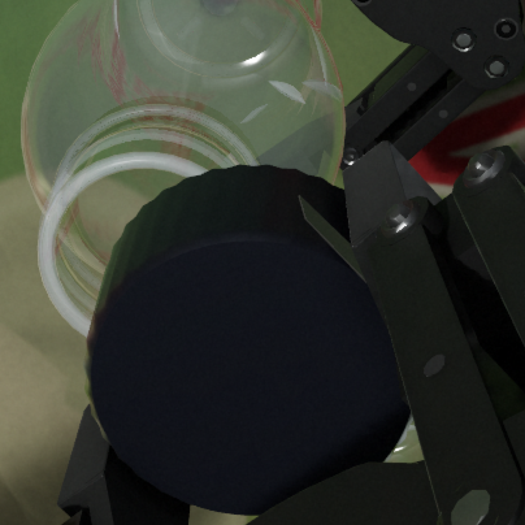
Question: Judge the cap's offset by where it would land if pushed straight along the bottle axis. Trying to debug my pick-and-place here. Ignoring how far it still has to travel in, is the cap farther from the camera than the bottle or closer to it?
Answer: Closer
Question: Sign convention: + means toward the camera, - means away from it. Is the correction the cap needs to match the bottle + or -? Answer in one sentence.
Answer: The correction is -.
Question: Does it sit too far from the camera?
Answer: No.
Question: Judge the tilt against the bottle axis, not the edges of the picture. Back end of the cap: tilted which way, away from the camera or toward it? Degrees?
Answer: Away from the camera, 5°
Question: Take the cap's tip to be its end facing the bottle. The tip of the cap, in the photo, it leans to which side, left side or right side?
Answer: left
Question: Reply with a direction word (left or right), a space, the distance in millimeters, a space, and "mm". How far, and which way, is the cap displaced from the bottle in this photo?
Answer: right 16 mm
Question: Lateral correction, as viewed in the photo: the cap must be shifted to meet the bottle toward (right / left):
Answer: Left
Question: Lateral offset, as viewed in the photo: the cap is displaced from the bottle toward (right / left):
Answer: Right
